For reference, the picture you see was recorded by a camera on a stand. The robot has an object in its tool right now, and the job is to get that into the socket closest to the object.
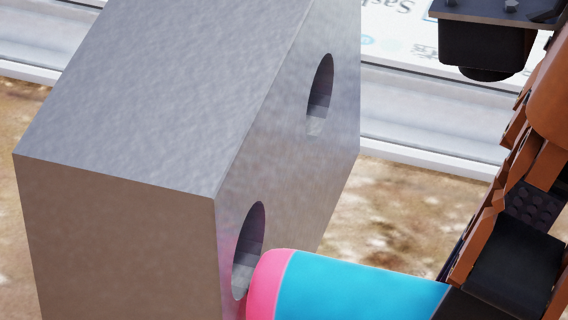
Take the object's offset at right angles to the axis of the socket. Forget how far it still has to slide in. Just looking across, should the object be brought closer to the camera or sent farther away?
closer
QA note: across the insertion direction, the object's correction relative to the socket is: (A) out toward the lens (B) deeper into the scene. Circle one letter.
A
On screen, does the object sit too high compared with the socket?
No
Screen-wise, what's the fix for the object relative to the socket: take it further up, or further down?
Take it further up on the screen.
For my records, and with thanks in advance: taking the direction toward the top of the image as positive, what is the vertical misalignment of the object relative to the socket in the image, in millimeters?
-12.0 mm
